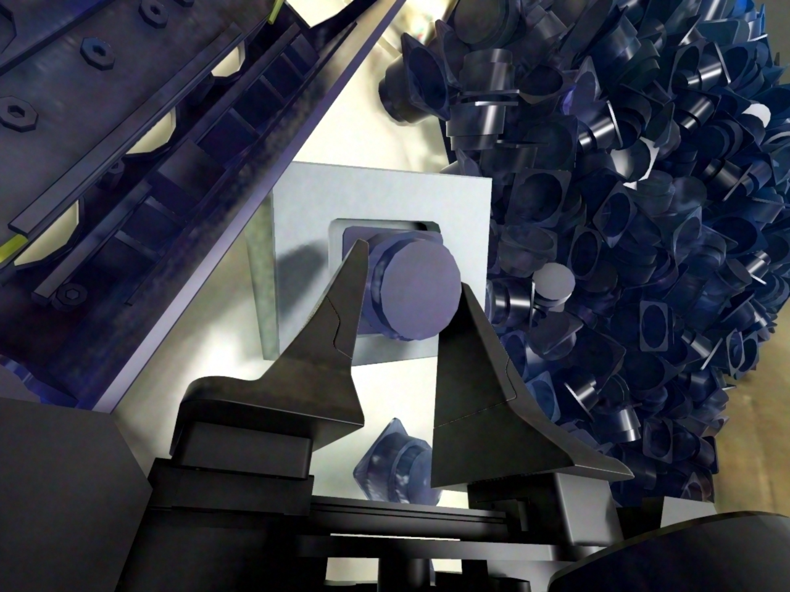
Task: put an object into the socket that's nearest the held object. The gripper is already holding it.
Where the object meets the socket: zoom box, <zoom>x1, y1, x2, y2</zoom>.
<zoom>280, 150, 530, 400</zoom>
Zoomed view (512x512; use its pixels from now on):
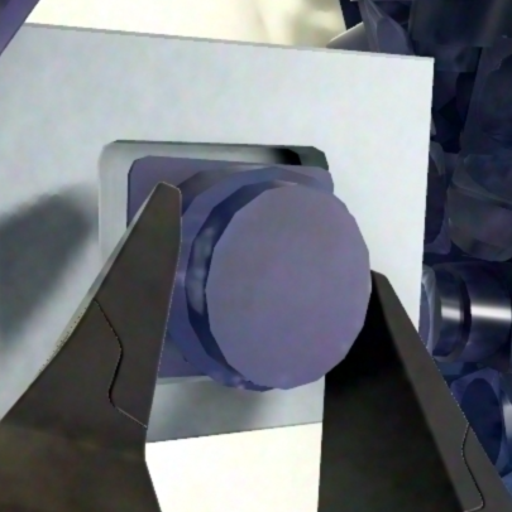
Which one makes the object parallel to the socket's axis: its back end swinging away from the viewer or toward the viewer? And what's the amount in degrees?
Toward, 1 degree
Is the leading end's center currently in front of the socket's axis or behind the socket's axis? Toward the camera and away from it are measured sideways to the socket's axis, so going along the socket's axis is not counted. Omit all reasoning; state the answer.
Behind
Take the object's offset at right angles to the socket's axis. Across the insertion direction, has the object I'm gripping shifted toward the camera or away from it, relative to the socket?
It has shifted away from the camera.
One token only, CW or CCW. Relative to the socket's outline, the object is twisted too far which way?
CW
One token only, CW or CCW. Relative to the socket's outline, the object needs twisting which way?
CCW
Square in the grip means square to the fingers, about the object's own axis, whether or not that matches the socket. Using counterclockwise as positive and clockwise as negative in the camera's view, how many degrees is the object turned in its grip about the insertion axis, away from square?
+19°
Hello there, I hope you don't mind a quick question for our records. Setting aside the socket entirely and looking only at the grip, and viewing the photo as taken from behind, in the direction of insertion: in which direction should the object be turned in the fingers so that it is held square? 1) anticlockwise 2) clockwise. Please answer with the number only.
2
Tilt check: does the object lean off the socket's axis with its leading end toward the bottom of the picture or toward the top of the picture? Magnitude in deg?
Down, 1 degree
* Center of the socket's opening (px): [219, 264]
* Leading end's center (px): [229, 269]
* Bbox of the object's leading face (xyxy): [122, 154, 330, 376]
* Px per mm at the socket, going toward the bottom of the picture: 4.9
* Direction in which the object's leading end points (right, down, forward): [-0.37, -0.15, 0.92]
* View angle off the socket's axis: 20 degrees
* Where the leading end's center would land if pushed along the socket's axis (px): [228, 268]
